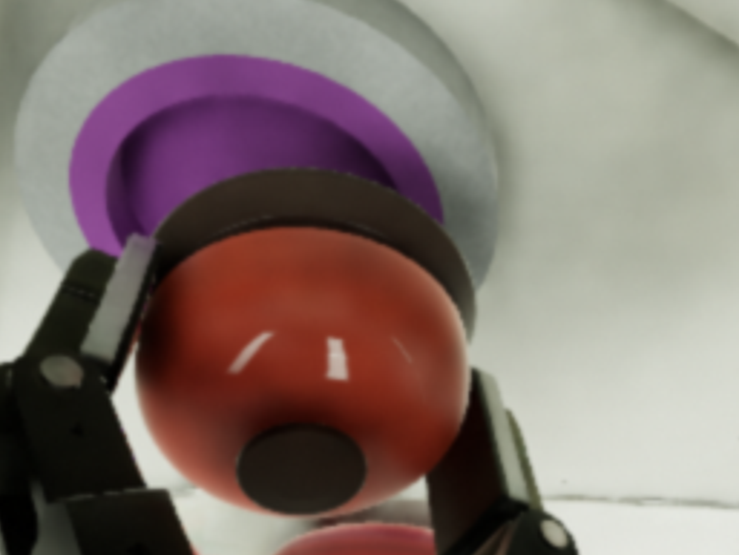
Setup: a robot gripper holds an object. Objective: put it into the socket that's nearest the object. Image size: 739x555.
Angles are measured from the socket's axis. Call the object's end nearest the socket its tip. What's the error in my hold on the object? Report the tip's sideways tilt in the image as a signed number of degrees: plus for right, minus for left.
-3°
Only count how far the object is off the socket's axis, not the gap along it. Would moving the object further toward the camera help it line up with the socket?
No
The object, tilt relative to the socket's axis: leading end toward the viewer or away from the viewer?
away
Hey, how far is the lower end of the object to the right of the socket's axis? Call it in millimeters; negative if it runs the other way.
14.8
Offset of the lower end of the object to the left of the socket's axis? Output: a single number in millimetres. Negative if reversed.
-14.8
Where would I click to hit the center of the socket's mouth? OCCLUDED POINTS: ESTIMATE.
(257, 234)
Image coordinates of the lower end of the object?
(306, 314)
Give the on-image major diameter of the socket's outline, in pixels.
311
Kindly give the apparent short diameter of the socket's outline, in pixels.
230
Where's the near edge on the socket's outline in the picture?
(281, 99)
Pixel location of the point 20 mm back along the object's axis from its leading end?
(301, 380)
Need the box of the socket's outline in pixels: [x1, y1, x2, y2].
[105, 94, 408, 334]
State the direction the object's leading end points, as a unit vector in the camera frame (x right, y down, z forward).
[0.00, -0.70, 0.72]
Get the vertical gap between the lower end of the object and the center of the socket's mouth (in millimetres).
28.1
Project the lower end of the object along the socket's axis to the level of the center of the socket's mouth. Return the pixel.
(321, 230)
